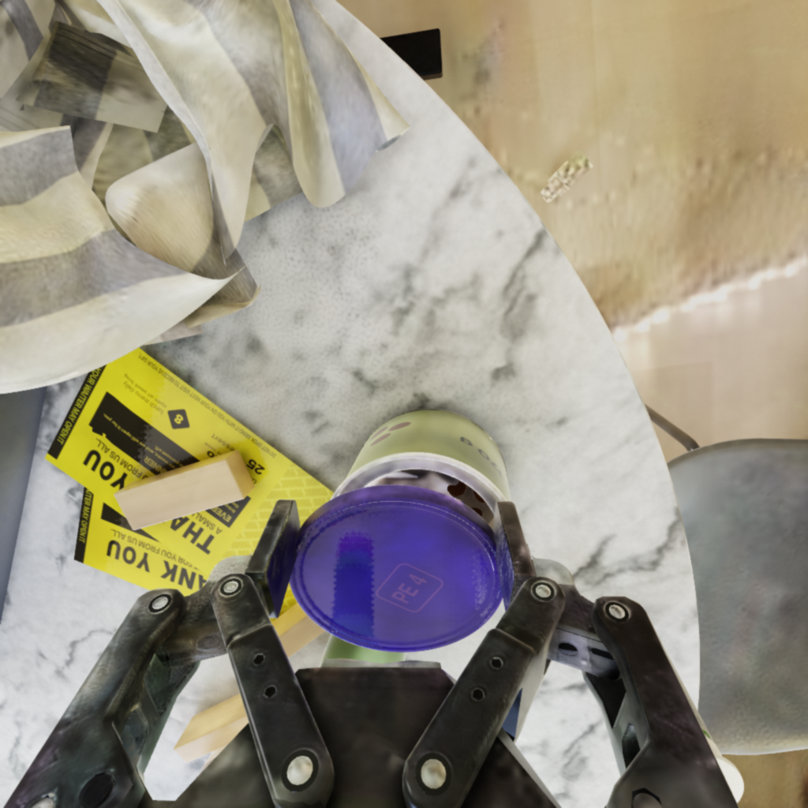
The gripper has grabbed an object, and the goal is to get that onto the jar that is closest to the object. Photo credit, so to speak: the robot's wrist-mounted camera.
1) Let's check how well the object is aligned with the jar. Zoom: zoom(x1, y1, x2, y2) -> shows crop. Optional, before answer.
zoom(170, 290, 600, 720)
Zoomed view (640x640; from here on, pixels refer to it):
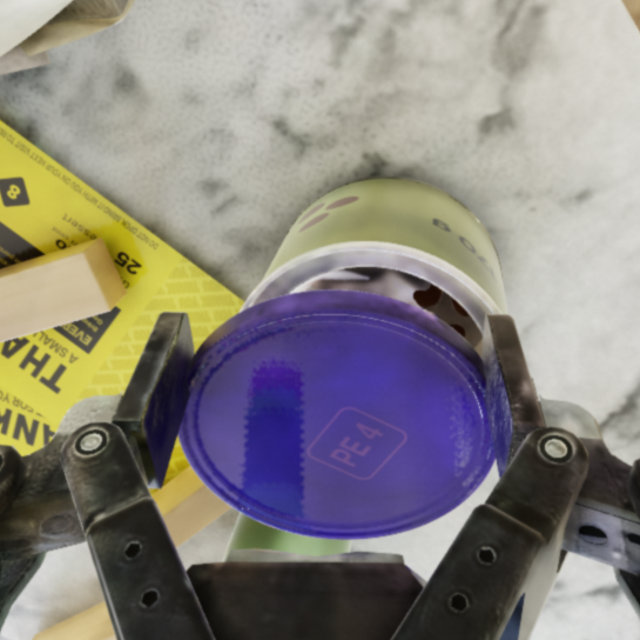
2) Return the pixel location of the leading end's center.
(338, 415)
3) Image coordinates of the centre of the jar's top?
(369, 384)
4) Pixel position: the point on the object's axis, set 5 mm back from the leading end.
(337, 430)
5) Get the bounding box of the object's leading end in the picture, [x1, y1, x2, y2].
[182, 288, 497, 518]
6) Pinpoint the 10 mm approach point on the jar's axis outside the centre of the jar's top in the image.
(366, 406)
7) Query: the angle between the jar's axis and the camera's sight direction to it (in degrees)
35°
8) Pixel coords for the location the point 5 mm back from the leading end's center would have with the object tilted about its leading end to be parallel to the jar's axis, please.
(336, 427)
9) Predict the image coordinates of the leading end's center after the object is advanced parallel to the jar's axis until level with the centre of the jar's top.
(343, 395)
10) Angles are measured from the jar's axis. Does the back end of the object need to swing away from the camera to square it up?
No
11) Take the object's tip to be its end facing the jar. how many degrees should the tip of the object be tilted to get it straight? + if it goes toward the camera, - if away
-10°
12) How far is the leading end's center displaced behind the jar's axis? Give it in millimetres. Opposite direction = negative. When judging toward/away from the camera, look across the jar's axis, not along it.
5.4
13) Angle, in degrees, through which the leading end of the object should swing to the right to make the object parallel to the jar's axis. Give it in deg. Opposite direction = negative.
7
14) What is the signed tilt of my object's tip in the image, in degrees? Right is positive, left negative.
-7°
